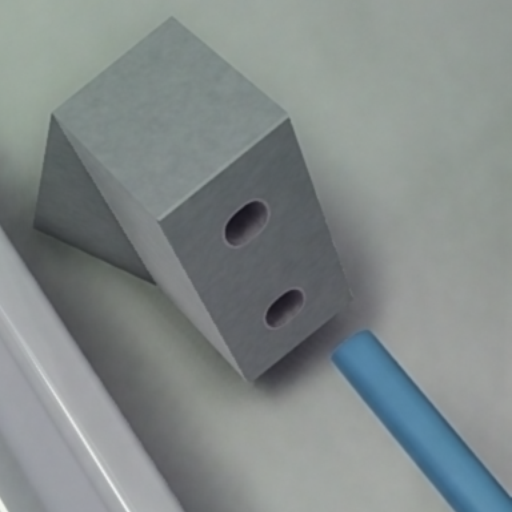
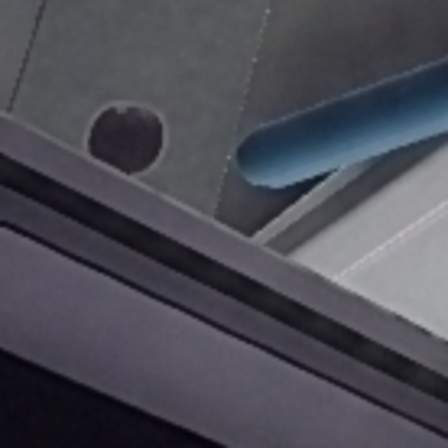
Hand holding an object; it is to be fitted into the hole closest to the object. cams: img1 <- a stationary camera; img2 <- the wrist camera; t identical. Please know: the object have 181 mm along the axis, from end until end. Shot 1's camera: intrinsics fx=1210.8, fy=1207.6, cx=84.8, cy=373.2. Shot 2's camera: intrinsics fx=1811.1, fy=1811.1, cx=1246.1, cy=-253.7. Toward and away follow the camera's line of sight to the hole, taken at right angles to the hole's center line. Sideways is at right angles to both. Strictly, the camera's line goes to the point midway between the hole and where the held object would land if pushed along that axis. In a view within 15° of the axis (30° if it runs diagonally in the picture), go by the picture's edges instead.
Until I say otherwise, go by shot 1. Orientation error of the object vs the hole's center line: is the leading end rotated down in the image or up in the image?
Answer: up
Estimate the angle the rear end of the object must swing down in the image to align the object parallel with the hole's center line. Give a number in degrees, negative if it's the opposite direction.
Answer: -6
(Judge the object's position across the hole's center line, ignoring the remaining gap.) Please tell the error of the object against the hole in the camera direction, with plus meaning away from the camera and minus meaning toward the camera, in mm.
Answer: -8 mm
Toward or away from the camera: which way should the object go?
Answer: Away from the camera
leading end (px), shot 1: (350, 345)
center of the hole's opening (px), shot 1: (246, 223)
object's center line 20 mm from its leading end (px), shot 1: (430, 442)
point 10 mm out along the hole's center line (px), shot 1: (281, 256)
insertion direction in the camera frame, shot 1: [-0.52, -0.64, 0.57]
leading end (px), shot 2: (266, 158)
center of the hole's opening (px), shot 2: (126, 139)
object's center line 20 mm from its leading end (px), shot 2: (362, 124)
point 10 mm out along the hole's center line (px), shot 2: (158, 126)
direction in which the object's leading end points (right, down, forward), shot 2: [-0.82, 0.31, 0.48]
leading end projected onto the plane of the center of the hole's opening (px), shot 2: (144, 201)
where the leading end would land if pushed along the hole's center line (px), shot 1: (216, 215)
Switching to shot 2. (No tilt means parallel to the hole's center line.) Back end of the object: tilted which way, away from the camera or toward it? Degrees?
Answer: Away from the camera, 6°
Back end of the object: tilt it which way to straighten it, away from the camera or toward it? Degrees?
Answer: Toward the camera, 6°
